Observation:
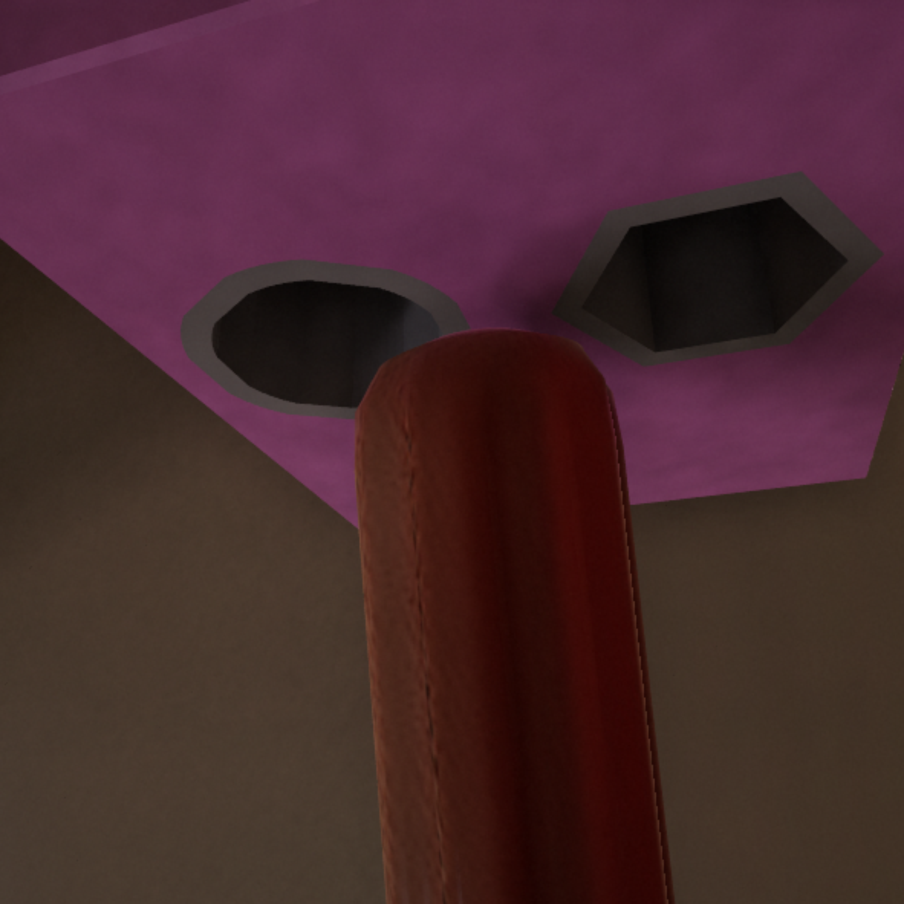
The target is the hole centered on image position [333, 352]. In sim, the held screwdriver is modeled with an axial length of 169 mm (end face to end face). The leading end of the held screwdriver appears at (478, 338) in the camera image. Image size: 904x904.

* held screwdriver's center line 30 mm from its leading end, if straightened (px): (485, 803)
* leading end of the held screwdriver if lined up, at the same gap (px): (329, 411)
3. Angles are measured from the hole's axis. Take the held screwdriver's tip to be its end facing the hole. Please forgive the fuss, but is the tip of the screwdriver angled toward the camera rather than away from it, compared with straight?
Yes
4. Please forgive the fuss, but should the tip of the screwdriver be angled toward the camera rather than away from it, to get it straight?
No
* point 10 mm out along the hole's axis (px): (326, 463)
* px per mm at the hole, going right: 12.3
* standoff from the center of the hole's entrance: 5.5 mm
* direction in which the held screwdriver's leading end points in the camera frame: [-0.09, -0.99, 0.12]
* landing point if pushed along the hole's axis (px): (477, 272)
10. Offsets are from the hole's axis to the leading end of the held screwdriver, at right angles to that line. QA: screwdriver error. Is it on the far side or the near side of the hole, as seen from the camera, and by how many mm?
Near side, 11.3 mm
